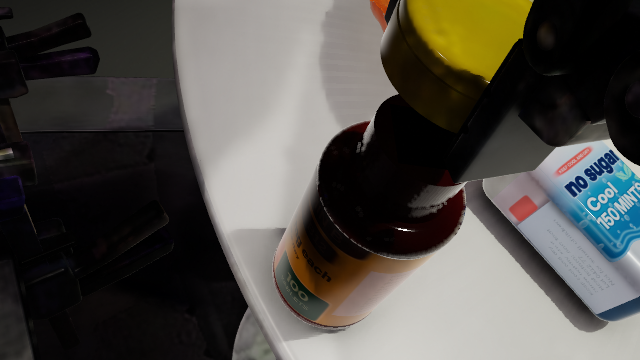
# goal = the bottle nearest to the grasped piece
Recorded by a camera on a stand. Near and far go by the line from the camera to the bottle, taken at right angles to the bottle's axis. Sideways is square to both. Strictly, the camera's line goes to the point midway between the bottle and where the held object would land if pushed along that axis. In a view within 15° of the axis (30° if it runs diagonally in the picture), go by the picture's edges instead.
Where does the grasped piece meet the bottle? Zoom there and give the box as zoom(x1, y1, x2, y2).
zoom(310, 0, 600, 290)
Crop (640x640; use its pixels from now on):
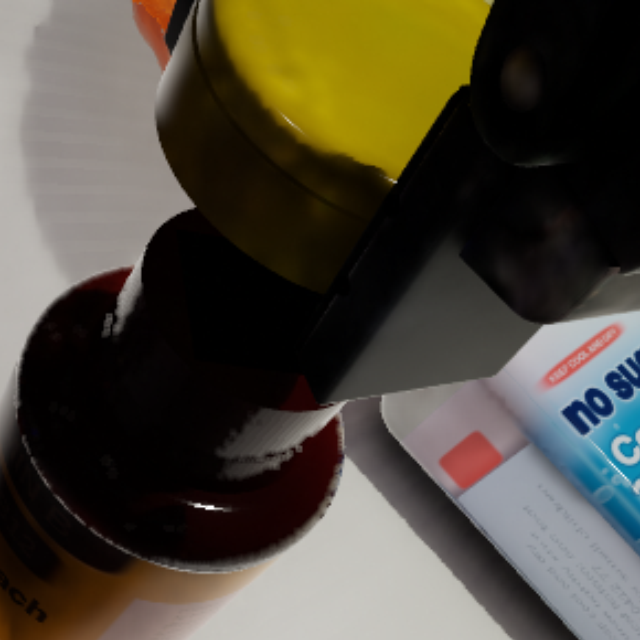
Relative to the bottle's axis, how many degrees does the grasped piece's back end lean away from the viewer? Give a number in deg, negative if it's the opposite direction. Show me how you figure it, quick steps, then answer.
Leading end at (325, 159)
10 mm back along its center line: (375, 90)
If it were straight, that would be at (373, 90)
The difference has a component of 1.0 px away from the viewer
At about 5.68 px/mm, that's 1.0 / 5.68 = 0.2 mm
Its back end leans asin(0.2 / 10) = 1° that way, so its leading end points toward the viewer
Answer: 1
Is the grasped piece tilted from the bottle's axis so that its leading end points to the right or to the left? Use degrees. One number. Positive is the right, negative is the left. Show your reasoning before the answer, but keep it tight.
Leading end at (325, 159)
10 mm back along its center line: (375, 90)
If it were straight, that would be at (373, 90)
The difference has a component of 1.4 px to the right
At about 9.95 px/mm, that's 1.4 / 9.95 = 0.1 mm
Its back end leans asin(0.1 / 10) = 1° that way, so its leading end points to the left
Answer: -1
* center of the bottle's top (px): (261, 302)
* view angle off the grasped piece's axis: 55°
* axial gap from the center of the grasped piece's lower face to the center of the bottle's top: 24.7 mm
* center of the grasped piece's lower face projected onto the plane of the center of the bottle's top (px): (229, 296)
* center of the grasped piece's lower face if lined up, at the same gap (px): (361, 167)
